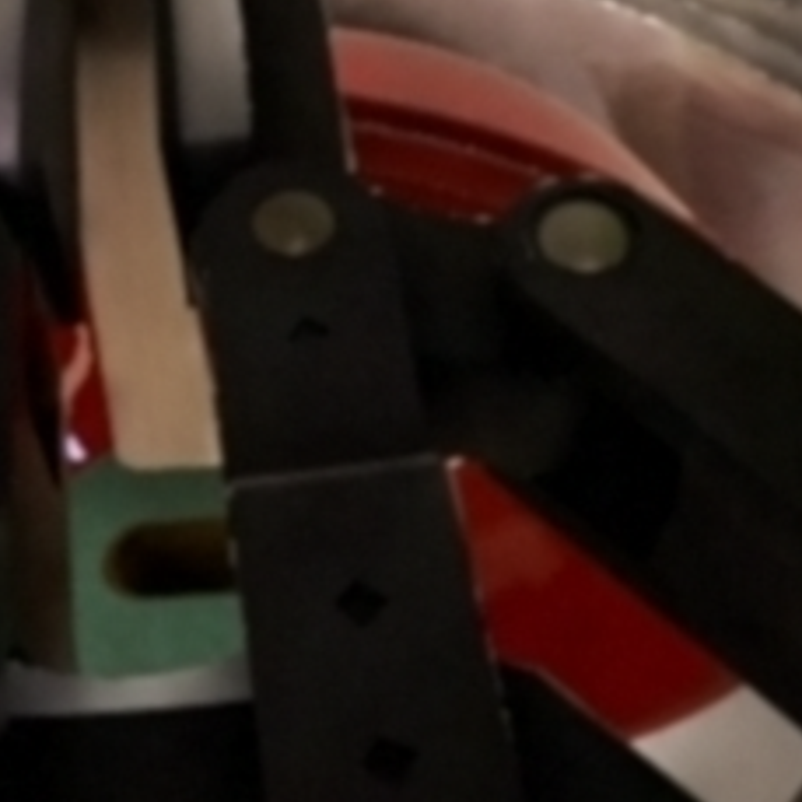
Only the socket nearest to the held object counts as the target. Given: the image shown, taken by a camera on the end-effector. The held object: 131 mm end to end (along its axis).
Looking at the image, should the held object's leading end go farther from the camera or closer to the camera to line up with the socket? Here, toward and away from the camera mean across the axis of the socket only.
farther

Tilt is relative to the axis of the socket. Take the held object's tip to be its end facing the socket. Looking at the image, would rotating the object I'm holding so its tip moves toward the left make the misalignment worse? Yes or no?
Yes

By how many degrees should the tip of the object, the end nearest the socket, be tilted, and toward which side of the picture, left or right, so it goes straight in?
6.5° to the right

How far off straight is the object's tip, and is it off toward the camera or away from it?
8.0°, toward the camera
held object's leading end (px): [176, 458]
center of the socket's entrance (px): [187, 557]
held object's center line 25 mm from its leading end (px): [150, 281]
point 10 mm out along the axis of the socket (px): [171, 511]
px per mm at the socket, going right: 8.2
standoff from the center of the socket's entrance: 21.8 mm
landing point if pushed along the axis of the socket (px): [210, 564]
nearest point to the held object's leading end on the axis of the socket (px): [152, 451]
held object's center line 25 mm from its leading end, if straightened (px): [130, 308]
